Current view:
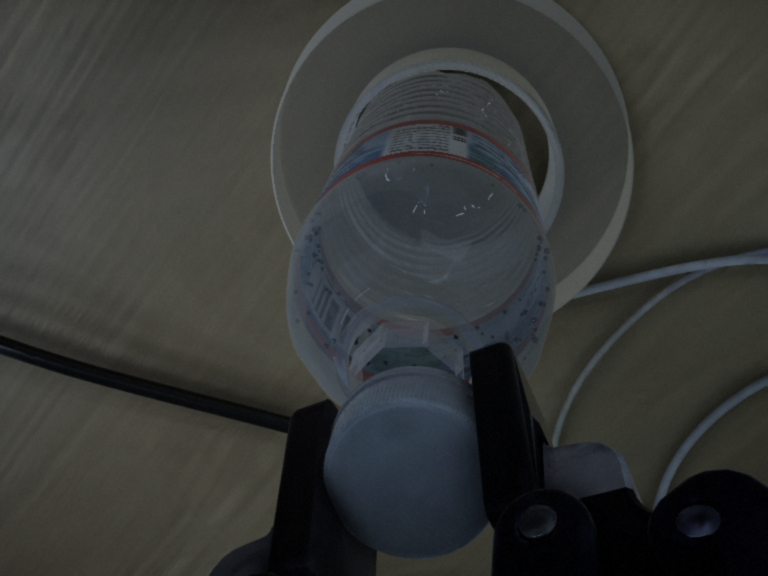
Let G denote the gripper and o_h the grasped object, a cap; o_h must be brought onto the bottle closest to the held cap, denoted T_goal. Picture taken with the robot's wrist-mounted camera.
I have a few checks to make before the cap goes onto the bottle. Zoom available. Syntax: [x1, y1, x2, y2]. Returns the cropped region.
[240, 226, 590, 576]
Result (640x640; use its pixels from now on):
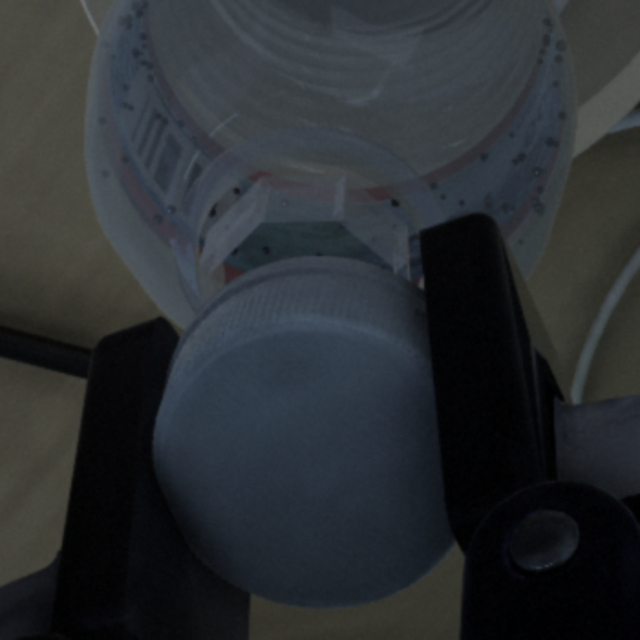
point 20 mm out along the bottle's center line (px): (290, 407)
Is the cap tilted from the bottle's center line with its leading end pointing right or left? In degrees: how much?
3 deg right
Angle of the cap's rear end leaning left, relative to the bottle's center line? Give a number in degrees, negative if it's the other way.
3
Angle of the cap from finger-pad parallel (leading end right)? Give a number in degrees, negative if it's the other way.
0
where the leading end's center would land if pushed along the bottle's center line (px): (339, 269)
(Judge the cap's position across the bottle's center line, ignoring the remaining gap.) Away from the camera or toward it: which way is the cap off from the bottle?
toward
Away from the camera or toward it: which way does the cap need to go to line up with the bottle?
away
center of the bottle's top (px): (304, 303)
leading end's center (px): (325, 404)
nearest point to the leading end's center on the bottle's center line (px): (285, 441)
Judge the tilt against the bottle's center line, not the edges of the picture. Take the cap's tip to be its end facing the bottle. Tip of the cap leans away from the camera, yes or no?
Yes
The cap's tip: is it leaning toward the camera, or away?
away
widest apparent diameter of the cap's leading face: 321 px
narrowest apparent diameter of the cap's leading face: 288 px
